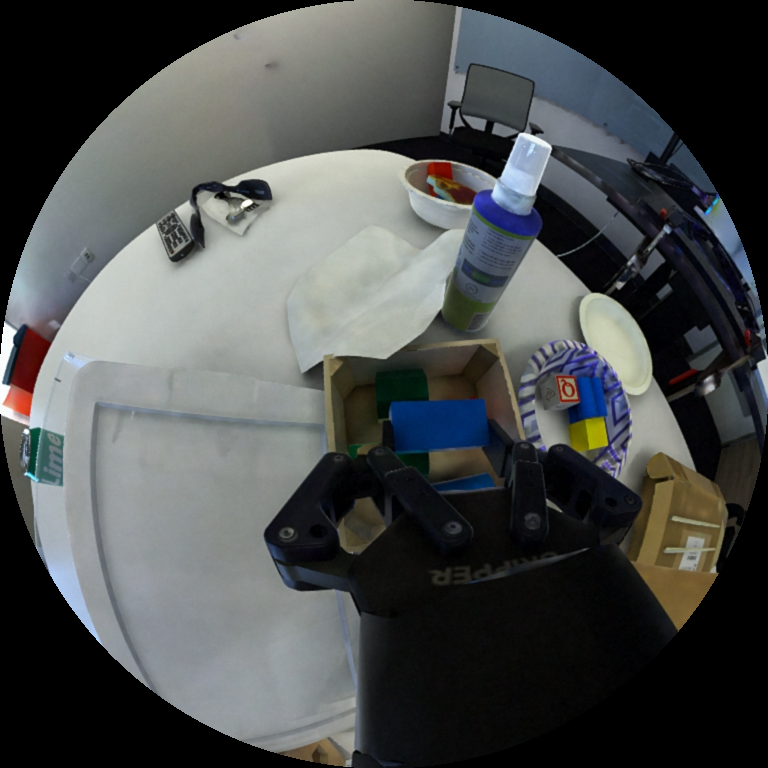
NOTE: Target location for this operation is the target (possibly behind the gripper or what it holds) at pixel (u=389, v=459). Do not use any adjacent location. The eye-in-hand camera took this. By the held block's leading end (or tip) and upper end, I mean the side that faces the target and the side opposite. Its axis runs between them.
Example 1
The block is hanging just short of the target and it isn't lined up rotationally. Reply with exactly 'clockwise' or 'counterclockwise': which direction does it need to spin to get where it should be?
counterclockwise
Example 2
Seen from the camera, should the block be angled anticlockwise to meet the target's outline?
Yes
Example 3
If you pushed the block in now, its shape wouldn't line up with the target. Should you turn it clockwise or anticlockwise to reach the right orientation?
Turn it anticlockwise.
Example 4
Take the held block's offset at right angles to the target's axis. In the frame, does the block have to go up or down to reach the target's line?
It has to go down in the frame.
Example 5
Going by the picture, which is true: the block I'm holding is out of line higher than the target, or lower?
higher
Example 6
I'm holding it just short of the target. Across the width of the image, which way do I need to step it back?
To the left.
